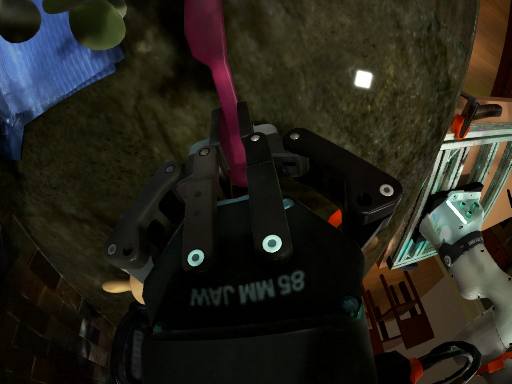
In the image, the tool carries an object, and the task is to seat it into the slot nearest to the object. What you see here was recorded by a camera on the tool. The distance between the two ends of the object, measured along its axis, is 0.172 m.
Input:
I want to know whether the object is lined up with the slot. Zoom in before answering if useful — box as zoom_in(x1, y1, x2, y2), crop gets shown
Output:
zoom_in(180, 100, 300, 220)
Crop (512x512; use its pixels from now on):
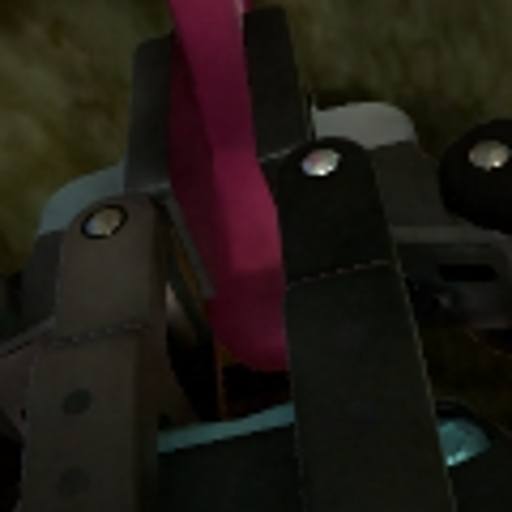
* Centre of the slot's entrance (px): (236, 382)
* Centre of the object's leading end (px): (285, 369)
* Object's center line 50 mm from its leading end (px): (227, 128)
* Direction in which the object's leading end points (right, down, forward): [0.16, 0.74, 0.65]
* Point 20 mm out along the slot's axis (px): (213, 297)
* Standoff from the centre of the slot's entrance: 3.6 mm
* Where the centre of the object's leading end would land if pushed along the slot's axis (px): (289, 383)
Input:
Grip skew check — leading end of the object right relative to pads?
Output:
No
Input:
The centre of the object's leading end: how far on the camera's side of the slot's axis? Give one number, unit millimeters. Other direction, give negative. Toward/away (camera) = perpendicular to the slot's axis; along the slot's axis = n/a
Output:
4.4
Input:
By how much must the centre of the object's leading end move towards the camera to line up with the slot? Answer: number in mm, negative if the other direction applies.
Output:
-4.4
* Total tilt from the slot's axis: 1 degree
